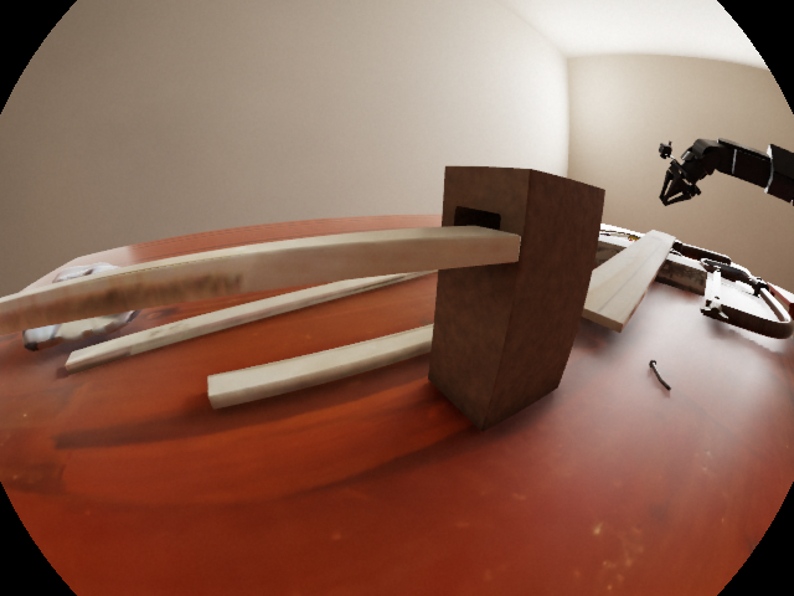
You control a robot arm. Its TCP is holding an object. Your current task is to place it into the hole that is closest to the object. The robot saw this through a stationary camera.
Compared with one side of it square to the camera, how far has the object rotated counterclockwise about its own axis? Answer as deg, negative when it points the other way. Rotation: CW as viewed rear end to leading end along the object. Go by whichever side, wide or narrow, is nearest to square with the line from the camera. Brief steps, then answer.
Across its leading end, its midline runs from [495, 255] to [498, 229]
Square to the camera, that would run from [497, 255] to [496, 229]
So it's rolled about 12° clockwise
So: -12

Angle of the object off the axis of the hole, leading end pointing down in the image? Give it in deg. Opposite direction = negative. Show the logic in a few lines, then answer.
Leading end at [497, 242]
50 mm back along its center line: [280, 258]
If it were straight, that would be at [282, 262]
The difference has a component of 3.4 px up in the image
At about 5.72 px/mm, that's 3.4 / 5.72 = 0.6 mm
Its rear end leans asin(0.6 / 50) = 1° that way, so its leading end points down in the image
So: 1

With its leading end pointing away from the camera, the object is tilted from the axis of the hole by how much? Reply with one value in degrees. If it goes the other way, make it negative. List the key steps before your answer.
If it were straight, the object would be seen about 43° from end-on
It's seen about 47° from end-on
Its rear end leans 47 - 43 = 4° away from the camera, so its leading end points towards the camera
So: -4

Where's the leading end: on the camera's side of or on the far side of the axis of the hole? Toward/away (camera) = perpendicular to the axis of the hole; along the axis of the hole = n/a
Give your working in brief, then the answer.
Leading end at [497, 242], hole at [475, 224]
Gap along the axis ≈ 0.3 mm
Pushed straight in, it lands at [497, 242]
Its miss has a component of 22.0 px towards the camera
Scale that way ≈ 2.7 px/mm
Offset = 22.0 / 2.7 = 8.1 mm
So: camera's side
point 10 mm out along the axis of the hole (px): [445, 225]
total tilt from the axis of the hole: 4°
